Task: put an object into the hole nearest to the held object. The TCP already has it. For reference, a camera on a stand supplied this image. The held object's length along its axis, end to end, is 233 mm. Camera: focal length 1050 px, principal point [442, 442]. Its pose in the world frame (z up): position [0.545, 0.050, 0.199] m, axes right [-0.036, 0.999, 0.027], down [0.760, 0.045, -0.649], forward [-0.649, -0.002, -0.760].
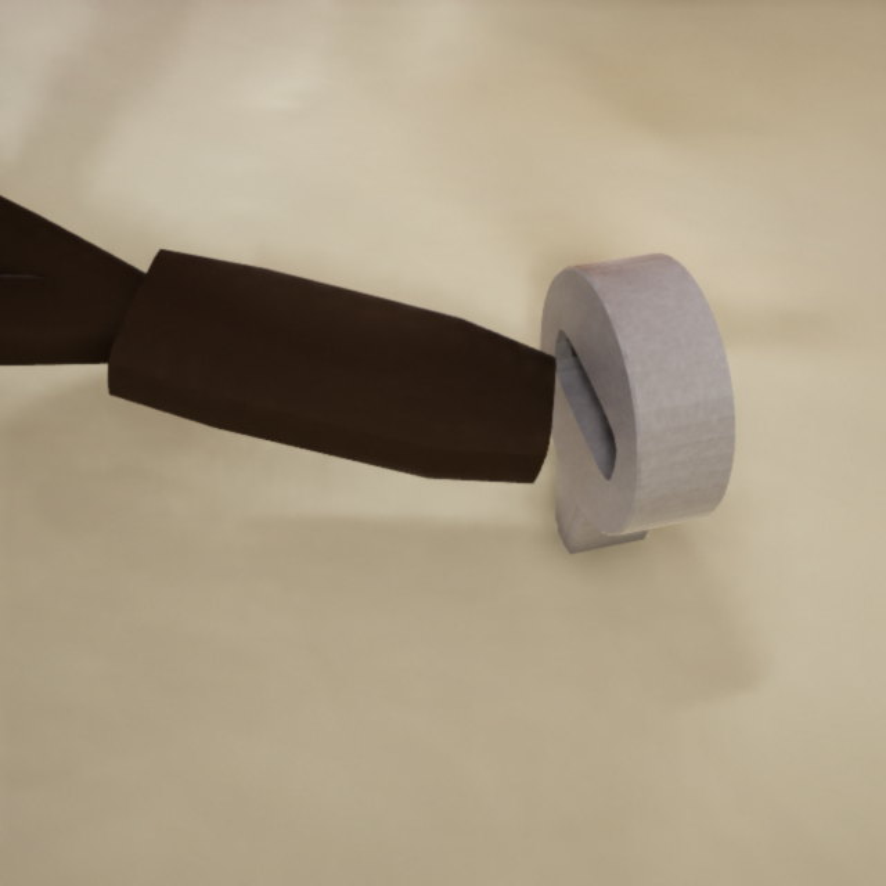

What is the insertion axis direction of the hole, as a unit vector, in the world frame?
[-0.29, 0.96, 0.00]
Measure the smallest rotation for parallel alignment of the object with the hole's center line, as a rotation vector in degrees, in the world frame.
[11, 3, 20]
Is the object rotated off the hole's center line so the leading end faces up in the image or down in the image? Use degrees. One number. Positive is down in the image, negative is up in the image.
22
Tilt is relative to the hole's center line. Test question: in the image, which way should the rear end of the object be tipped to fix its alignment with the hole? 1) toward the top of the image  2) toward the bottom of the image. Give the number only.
2
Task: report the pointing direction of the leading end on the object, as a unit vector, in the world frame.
[0.06, 0.98, -0.19]
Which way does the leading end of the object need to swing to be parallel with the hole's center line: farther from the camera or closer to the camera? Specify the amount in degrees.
farther, 4°
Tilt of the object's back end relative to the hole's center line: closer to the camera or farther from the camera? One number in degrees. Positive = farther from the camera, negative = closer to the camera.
4
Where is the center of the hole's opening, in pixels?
[583, 402]
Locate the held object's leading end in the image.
[546, 418]
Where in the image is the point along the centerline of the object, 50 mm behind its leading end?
[296, 362]
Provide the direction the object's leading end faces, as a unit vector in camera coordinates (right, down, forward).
[0.97, 0.21, 0.10]
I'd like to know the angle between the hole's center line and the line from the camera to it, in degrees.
72°
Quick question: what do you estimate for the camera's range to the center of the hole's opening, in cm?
21.2 cm
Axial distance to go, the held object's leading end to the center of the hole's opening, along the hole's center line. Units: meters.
0.0084 m
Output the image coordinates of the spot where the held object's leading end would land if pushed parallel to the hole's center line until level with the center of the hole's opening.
[586, 411]
